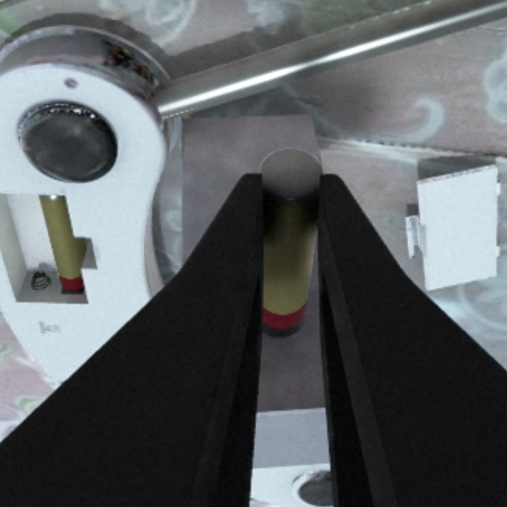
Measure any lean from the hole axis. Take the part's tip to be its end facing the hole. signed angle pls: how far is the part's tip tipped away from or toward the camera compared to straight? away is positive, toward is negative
+8.4°
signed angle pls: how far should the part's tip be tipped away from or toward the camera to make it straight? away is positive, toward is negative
-8.4°
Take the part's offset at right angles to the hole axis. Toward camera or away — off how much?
2.3 mm toward the camera.
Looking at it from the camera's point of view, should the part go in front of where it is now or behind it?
behind
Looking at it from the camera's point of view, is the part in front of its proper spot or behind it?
front
